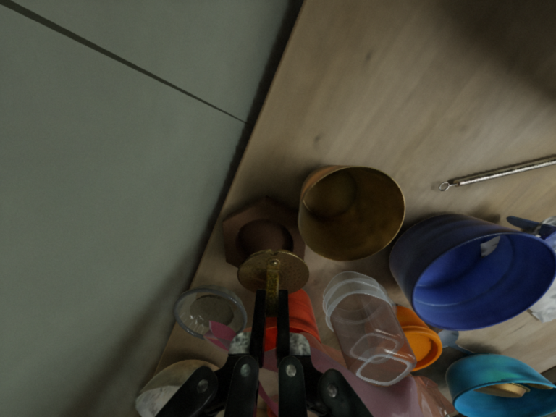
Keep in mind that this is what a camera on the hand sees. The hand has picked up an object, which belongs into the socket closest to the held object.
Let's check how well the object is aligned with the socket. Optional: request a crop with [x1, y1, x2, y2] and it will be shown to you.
[220, 190, 360, 330]
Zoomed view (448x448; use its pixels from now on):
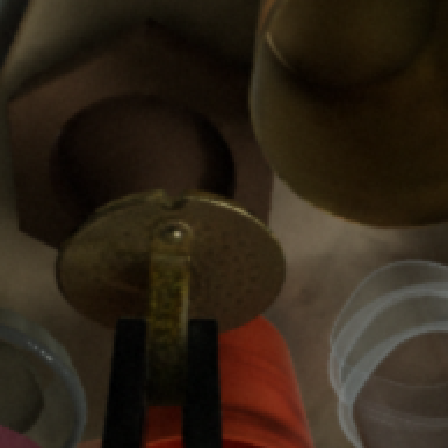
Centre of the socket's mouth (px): [142, 177]
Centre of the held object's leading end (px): [171, 264]
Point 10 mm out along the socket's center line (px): [138, 196]
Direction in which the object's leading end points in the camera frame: [-0.04, -0.54, 0.84]
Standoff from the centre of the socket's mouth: 34.3 mm
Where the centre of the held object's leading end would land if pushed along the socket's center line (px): [178, 188]

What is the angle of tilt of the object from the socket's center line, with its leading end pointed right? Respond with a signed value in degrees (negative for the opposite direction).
-6

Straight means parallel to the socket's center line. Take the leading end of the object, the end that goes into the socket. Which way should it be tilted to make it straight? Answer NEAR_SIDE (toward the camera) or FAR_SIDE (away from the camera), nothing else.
FAR_SIDE

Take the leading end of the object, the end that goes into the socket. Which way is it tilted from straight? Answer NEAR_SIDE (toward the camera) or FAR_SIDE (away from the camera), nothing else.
NEAR_SIDE

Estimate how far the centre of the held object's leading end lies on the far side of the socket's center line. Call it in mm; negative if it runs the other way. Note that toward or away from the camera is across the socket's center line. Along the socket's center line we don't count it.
2.2

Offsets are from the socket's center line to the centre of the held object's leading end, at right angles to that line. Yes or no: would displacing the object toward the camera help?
Yes
